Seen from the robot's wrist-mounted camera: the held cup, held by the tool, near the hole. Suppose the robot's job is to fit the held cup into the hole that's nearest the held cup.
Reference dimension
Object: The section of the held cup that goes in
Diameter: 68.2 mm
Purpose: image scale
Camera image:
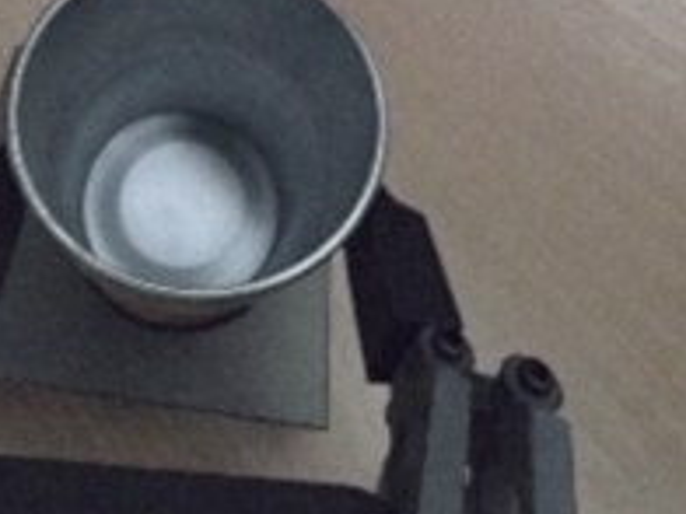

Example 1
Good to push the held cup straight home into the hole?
Yes. It's lined up and straight, so guide it straight in.

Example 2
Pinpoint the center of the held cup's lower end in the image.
[182, 204]

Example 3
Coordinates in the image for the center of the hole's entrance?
[181, 213]

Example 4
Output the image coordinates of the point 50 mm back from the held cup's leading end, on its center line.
[190, 150]

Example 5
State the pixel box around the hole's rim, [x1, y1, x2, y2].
[71, 111, 289, 333]

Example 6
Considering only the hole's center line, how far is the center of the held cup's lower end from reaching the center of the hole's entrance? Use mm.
Hard to tell when looking along the axis: about 0 to 21 mm. A look from the side would help.

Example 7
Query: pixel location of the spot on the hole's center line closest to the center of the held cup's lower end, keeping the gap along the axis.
[183, 202]

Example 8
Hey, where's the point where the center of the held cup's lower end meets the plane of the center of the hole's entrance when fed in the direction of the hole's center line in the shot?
[180, 214]
